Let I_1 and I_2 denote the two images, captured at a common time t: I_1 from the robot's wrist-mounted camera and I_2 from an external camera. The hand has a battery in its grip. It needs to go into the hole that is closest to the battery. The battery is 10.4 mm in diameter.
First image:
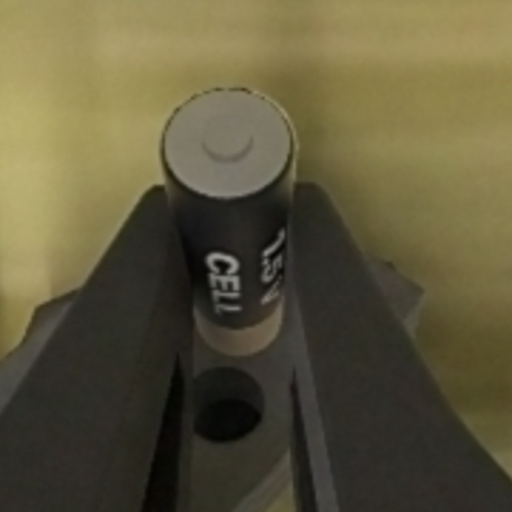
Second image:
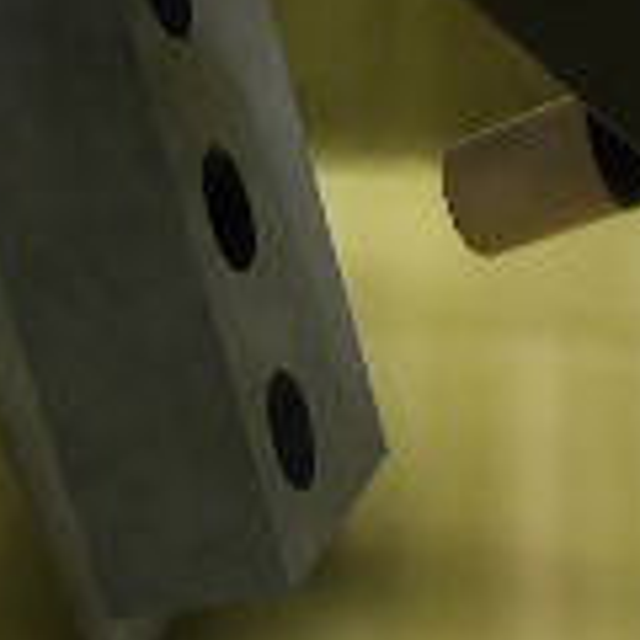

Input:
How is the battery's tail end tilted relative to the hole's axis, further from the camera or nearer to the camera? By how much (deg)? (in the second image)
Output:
nearer, 9°

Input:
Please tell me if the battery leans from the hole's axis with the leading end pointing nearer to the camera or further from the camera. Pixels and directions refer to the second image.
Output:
further

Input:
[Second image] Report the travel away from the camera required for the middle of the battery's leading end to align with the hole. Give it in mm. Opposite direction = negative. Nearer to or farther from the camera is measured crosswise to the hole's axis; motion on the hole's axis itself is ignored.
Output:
-0.4

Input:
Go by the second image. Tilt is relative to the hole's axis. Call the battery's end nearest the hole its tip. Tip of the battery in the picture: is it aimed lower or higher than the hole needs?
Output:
lower

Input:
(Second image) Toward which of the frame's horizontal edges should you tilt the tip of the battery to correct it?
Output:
Toward the top edge
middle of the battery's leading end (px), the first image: (238, 316)
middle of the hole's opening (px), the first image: (222, 404)
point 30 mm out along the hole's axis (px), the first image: (201, 306)
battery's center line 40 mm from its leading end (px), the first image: (228, 162)
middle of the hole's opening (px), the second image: (229, 209)
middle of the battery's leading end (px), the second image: (467, 202)
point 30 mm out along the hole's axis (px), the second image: (575, 108)
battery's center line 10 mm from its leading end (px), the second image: (585, 159)
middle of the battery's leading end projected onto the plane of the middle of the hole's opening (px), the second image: (244, 263)
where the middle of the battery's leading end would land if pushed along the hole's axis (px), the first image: (247, 380)

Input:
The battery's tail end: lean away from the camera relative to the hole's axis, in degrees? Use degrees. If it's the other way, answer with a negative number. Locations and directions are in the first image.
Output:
-11

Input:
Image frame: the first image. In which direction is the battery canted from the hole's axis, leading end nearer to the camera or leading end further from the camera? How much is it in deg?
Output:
further, 11°
